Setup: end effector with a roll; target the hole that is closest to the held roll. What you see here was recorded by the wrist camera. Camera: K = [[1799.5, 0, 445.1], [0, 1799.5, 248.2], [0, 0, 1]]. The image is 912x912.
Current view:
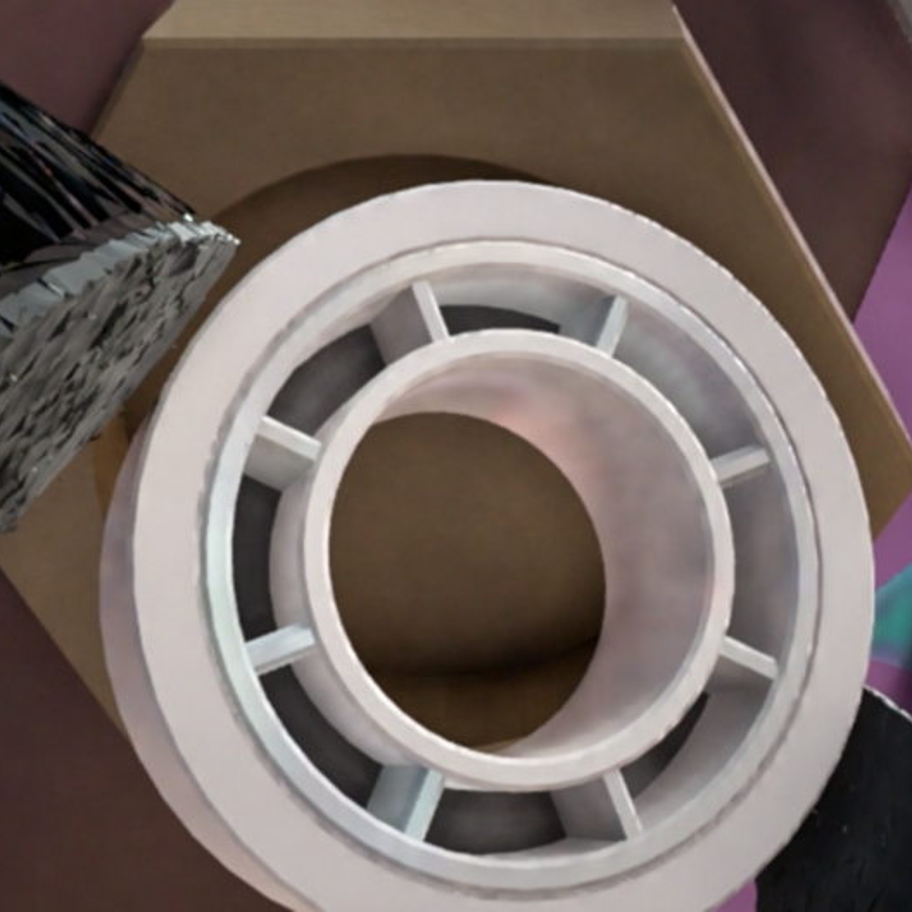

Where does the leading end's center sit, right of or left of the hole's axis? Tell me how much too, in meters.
right, 0.0031 m
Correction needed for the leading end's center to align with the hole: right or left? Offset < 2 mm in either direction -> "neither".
left
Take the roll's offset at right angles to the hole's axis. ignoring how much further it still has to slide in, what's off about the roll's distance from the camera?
it's too close
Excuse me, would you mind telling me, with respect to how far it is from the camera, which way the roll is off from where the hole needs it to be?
Too near the camera
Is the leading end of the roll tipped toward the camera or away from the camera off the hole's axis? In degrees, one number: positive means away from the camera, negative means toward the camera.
37
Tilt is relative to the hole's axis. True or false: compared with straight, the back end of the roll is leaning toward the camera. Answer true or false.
true
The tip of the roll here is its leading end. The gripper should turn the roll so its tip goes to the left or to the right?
So the tip goes to the right.
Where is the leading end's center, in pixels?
[442, 582]
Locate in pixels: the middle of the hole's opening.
[417, 469]
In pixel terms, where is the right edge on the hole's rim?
[743, 506]
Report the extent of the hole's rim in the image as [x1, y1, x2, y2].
[94, 153, 747, 750]
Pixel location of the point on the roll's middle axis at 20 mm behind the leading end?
[522, 552]
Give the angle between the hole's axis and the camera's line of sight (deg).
26°
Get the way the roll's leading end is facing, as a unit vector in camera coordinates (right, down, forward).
[-0.27, 0.27, 0.93]
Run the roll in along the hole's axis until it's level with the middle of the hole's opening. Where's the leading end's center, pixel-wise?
[453, 463]
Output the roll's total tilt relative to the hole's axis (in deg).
39°
